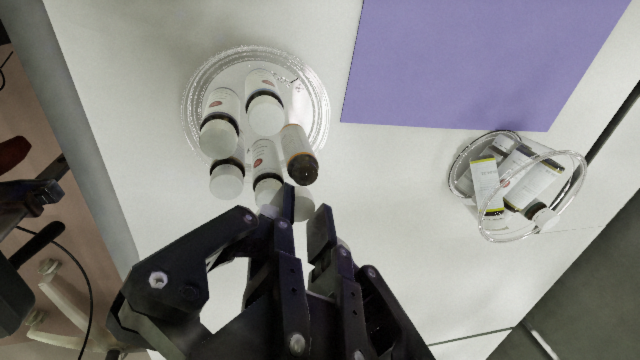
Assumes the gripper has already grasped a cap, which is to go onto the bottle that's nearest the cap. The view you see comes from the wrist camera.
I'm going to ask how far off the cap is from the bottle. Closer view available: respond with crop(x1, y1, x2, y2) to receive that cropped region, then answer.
crop(250, 140, 350, 240)
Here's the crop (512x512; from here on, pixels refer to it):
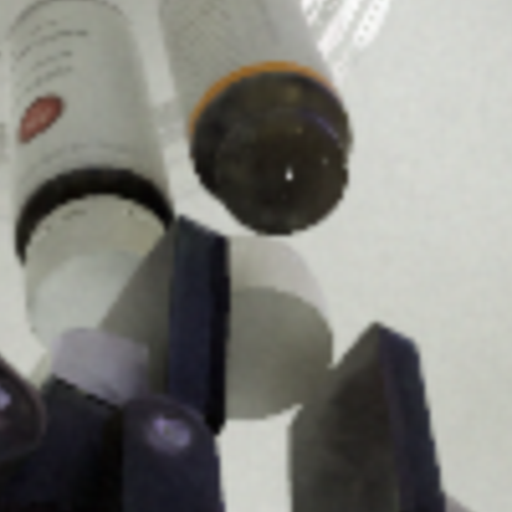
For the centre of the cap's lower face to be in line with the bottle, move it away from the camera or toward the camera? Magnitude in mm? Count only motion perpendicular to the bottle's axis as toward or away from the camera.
toward, 6.3 mm
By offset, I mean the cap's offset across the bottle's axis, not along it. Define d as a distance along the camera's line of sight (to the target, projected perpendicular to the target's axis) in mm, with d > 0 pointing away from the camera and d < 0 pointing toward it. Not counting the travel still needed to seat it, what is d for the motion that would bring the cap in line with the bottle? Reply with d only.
-6.3
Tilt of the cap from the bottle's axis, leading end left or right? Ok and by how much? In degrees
right, 1°
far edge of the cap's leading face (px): [259, 357]
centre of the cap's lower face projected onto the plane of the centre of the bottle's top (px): [225, 238]
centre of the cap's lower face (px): [241, 298]
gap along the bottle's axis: 14.2 mm
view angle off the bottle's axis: 35°
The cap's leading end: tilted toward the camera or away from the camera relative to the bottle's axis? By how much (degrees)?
away, 5°
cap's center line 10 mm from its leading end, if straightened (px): [253, 345]
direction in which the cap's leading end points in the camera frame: [-0.19, -0.50, 0.85]
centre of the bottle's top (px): [285, 183]
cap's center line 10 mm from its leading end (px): [250, 341]
